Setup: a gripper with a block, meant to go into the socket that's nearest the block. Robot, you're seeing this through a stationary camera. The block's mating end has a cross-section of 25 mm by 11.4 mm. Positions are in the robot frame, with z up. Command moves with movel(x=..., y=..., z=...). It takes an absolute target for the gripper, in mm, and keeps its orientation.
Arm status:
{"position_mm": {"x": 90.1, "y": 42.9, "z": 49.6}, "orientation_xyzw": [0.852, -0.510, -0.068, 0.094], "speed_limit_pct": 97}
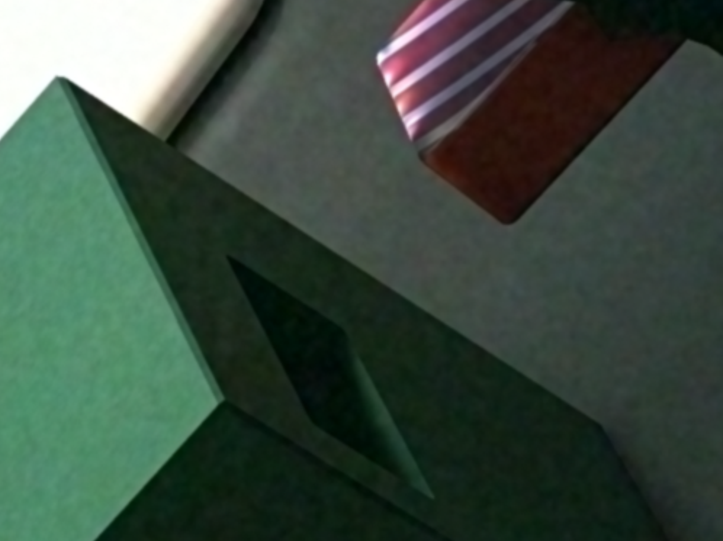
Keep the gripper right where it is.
movel(x=90.1, y=42.9, z=49.6)
